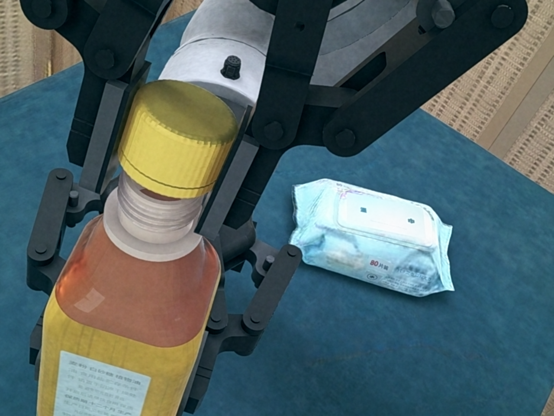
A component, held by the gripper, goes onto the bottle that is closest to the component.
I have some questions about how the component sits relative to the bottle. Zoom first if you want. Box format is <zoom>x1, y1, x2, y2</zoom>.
<zoom>70, 90, 240, 260</zoom>
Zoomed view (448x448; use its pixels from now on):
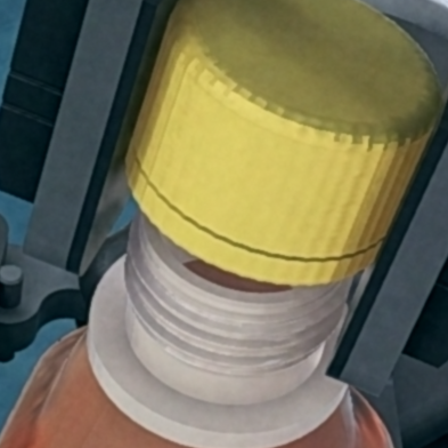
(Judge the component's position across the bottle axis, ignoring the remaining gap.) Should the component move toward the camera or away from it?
away
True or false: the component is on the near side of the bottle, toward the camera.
True
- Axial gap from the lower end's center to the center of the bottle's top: 6.4 mm
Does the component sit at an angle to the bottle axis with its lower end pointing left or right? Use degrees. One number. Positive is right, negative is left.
-6
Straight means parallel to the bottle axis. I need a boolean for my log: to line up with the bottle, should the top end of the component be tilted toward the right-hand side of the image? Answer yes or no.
no
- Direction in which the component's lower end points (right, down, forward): [-0.38, 0.72, 0.58]
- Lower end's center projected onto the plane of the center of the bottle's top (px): (249, 235)
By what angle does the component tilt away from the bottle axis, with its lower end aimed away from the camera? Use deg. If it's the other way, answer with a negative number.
-8
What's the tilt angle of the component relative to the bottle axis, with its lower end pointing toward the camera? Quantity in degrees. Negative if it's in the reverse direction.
8
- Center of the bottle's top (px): (249, 224)
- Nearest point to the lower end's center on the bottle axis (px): (258, 186)
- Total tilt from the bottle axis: 10°
